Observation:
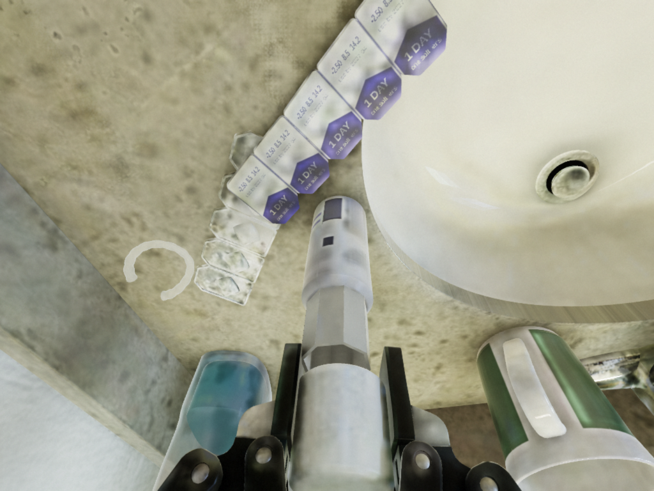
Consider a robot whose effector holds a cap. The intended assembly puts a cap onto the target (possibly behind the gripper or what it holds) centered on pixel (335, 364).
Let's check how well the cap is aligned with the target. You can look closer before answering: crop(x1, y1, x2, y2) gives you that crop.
crop(250, 261, 480, 491)
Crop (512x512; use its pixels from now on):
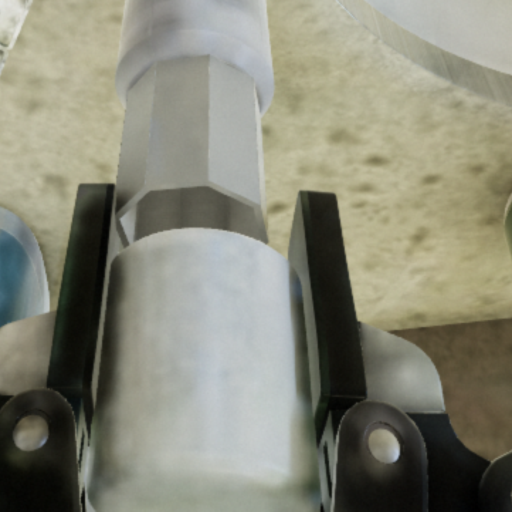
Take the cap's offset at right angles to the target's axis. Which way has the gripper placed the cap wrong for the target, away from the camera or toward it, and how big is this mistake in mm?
Away from the camera, 4 mm.
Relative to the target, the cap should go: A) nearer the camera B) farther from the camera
A
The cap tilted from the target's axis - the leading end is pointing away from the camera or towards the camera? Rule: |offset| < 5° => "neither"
neither
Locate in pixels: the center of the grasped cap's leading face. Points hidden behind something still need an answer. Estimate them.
(203, 278)
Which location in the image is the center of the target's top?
(190, 230)
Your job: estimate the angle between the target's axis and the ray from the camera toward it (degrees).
55°
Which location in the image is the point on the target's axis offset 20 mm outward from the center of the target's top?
(187, 334)
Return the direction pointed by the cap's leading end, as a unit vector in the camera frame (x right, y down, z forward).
[0.05, -0.60, 0.80]
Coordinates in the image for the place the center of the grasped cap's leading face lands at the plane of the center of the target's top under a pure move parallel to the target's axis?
(203, 242)
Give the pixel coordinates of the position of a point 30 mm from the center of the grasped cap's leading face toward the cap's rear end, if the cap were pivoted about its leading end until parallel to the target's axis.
(200, 462)
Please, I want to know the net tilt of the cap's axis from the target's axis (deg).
1°
